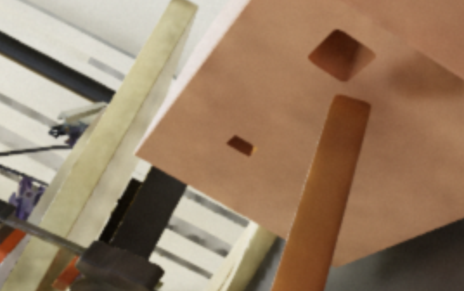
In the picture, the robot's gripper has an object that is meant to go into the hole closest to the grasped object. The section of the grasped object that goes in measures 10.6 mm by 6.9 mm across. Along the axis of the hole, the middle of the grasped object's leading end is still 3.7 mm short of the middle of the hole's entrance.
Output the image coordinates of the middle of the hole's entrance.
x=340, y=56

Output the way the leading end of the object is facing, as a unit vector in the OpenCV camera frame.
[0.26, -0.79, 0.56]

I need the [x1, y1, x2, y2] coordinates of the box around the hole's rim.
[304, 27, 380, 83]

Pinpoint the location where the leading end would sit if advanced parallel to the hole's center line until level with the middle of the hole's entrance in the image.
x=358, y=88

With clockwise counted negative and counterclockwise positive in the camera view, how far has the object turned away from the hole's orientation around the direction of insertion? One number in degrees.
+22.8°

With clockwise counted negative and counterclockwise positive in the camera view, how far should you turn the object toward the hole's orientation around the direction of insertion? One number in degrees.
-22.8°

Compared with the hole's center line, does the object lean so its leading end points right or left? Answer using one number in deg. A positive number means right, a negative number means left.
-5.4

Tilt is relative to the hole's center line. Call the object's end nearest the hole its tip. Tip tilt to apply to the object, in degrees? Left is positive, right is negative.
-5.4°

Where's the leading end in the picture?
x=351, y=106

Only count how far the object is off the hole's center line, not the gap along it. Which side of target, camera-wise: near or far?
Far.

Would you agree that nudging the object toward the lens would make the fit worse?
No

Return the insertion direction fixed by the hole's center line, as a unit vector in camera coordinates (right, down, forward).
[0.34, -0.74, 0.57]

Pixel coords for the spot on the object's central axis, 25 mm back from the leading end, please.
x=313, y=248

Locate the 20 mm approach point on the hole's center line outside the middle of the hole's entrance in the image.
x=297, y=159
